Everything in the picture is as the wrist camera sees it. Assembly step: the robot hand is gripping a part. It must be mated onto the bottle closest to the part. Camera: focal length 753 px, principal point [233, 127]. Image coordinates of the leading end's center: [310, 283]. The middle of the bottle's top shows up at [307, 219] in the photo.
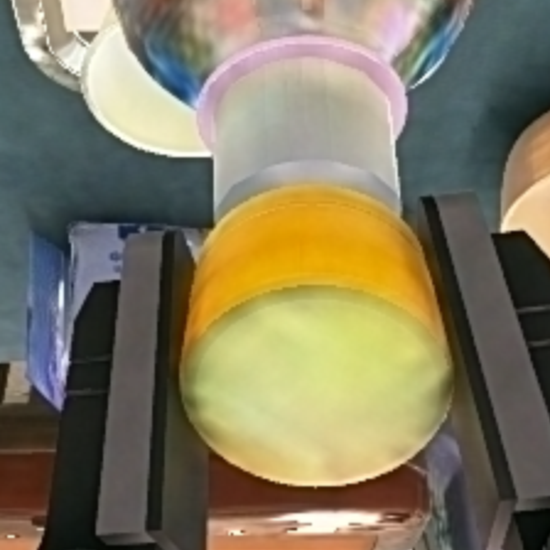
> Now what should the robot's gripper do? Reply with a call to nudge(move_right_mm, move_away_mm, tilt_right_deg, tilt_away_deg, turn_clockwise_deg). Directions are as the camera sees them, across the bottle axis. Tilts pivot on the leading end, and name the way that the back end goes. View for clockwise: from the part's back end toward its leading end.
nudge(0.3, -2.1, 0, 23, 0)
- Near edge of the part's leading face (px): [302, 183]
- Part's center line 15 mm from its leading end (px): [315, 360]
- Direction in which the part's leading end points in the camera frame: [0.05, -0.43, 0.90]
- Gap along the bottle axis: 9 mm
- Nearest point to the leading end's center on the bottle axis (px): [312, 275]
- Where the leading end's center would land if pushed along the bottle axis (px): [305, 227]
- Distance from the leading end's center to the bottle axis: 2 mm
